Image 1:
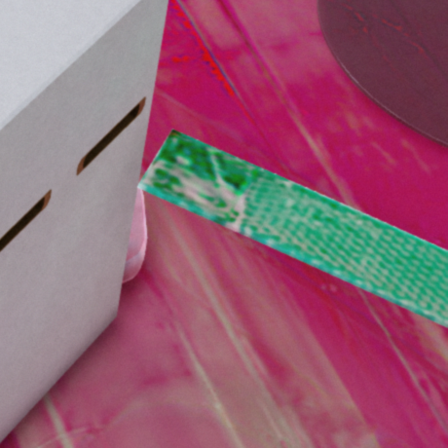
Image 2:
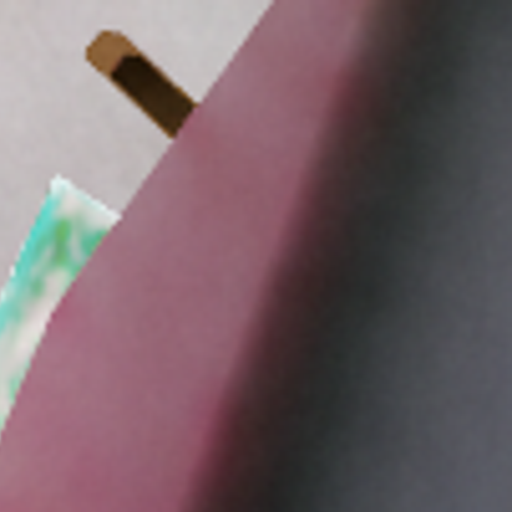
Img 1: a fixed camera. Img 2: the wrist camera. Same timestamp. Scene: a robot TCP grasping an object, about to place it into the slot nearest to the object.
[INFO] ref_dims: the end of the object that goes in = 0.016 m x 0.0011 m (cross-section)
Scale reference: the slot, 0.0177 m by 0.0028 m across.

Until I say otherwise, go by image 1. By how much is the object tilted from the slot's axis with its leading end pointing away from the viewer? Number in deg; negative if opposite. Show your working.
If it were straight, the object would be seen about 72° from end-on
It's seen about 84° from end-on
Its back end leans 84 - 72 = 12° away from the viewer, so its leading end points toward the viewer
=> -12
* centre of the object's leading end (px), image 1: (155, 157)
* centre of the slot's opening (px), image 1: (111, 135)
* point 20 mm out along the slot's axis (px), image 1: (212, 186)
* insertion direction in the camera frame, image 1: [-0.81, -0.44, 0.38]
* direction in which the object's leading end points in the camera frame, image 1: [-0.88, -0.44, 0.18]
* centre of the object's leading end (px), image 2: (154, 245)
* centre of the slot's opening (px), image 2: (219, 154)
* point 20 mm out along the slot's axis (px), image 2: (67, 368)
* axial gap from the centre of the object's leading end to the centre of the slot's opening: 8.7 mm
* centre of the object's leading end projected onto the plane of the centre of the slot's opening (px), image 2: (219, 154)
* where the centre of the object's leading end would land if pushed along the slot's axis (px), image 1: (111, 135)

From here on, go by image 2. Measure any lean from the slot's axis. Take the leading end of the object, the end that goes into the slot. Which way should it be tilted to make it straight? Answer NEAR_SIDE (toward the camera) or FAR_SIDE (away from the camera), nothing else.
FAR_SIDE
